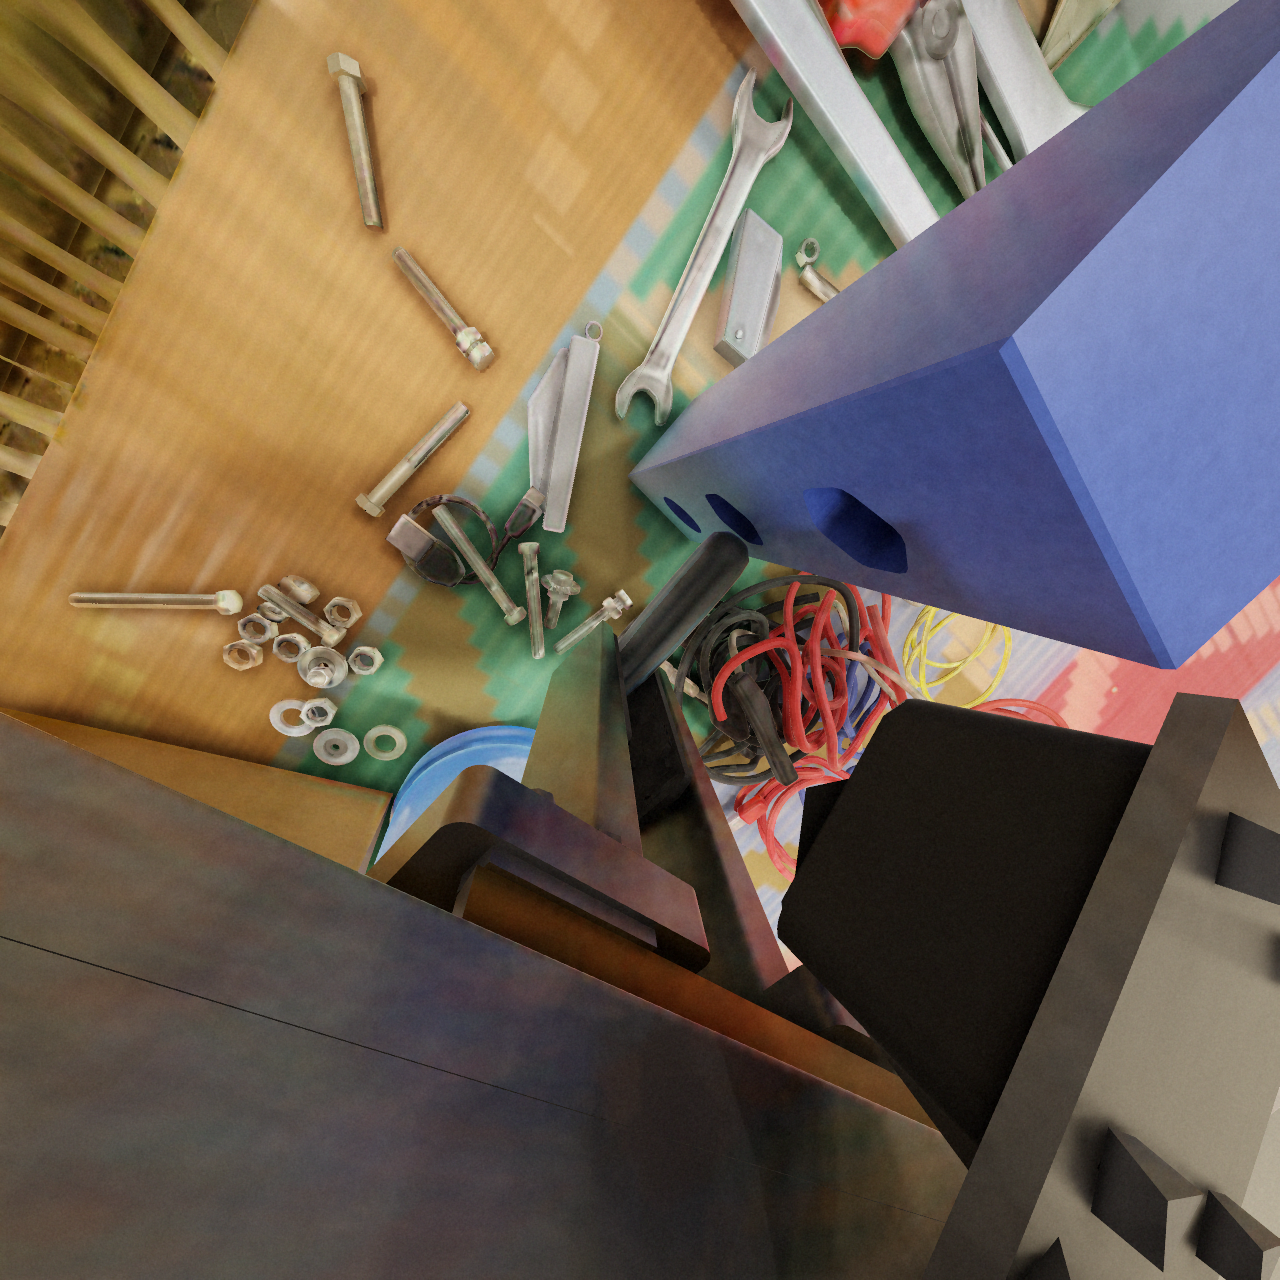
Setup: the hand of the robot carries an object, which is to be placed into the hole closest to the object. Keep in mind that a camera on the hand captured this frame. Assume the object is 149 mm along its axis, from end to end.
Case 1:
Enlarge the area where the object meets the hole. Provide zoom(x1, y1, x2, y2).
zoom(590, 430, 860, 700)
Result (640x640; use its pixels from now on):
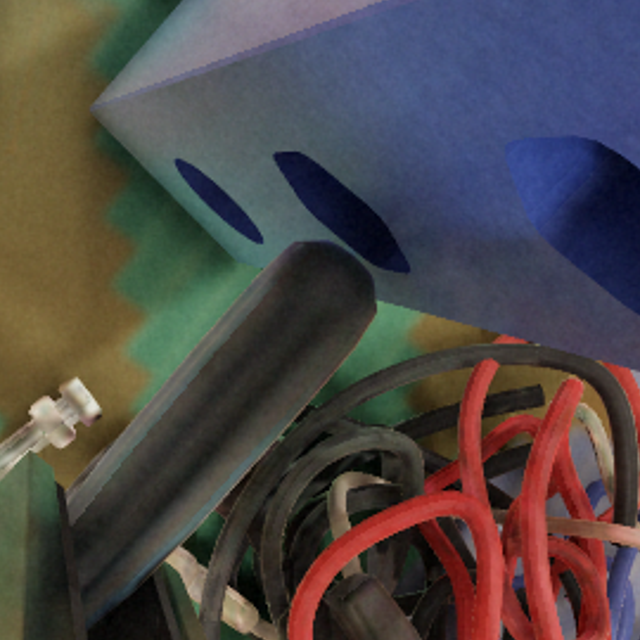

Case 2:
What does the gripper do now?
Swing the object's tail end 2° away from the viewer, pivoting on its leading end. Move the object 4 mm to the left and 4 mm toward the viewer. Then guide it straight in.
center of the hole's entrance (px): [341, 213]
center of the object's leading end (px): [350, 259]
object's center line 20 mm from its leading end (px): [240, 387]
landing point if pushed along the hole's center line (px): [363, 245]
